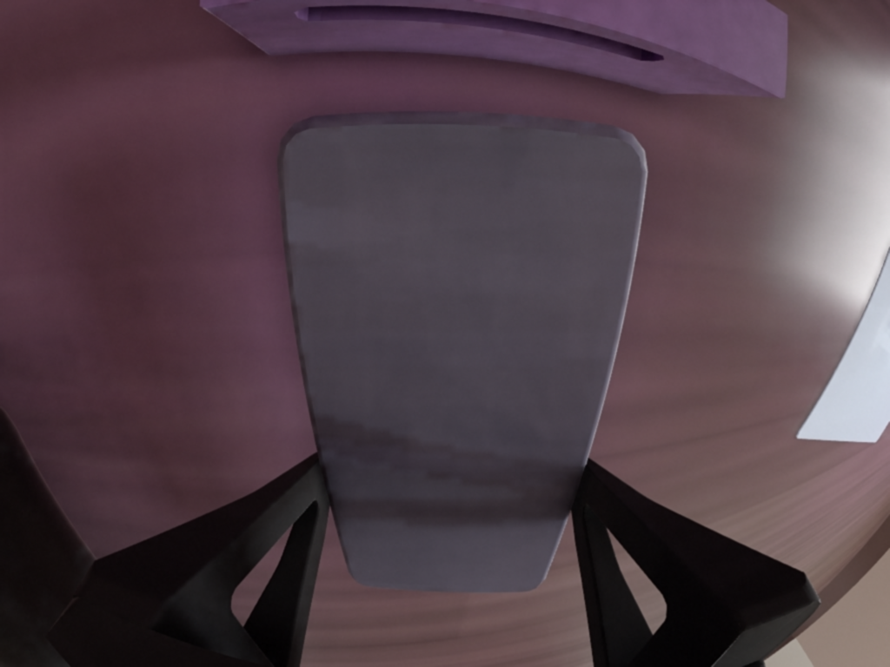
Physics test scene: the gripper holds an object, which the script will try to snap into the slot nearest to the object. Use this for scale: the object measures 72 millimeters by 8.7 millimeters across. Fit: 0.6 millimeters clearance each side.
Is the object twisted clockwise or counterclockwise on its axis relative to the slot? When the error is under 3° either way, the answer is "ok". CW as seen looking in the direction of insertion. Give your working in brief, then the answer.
Across its leading end, its midline runs from (295, 118) to (631, 129)
Matched to the slot, that would run from (285, 117) to (616, 128)
So it's rolled about 12° counterclockwise
So: counterclockwise
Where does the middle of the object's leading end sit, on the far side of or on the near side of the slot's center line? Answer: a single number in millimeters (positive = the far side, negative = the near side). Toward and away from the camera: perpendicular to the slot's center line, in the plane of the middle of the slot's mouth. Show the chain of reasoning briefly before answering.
Leading end at (464, 112), slot at (498, 22)
Gap along the axis ≈ 18.6 mm
Pushed straight in, it lands at (469, 18)
Its miss has a component of 2.3 px to the near side
Scale that way ≈ 1.37 px/mm
Offset = 2.3 / 1.37 = 1.7 mm
So: -1.7
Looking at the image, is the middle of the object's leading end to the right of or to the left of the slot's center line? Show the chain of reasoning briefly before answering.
Leading end at (464, 112), slot at (498, 22)
Gap along the axis ≈ 18.6 mm
Pushed straight in, it lands at (469, 18)
Its miss has a component of 28.4 px left
Scale that way ≈ 5.47 px/mm
Offset = 28.4 / 5.47 = 5.2 mm
So: left
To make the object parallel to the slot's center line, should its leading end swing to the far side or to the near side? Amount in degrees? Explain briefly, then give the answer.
Leading end at (464, 112)
50 mm back along its center line: (456, 351)
If it were straight, that would be at (449, 351)
The difference has a component of 0.3 px to the far side
At about 2.24 px/mm, that's 0.3 / 2.24 = 0.1 mm
Its back end leans asin(0.1 / 50) = 0° that way
So: 0°
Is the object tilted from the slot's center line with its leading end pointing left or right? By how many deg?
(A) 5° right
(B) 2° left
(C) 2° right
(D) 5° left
B
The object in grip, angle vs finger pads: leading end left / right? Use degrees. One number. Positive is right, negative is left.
1
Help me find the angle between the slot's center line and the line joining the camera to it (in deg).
74°
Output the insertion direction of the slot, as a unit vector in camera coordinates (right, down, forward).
[0.05, -0.89, -0.45]
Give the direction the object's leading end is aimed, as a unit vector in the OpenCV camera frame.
[0.02, -0.89, -0.45]
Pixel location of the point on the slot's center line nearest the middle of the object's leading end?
(492, 114)
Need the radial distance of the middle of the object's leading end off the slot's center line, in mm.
5.5 mm
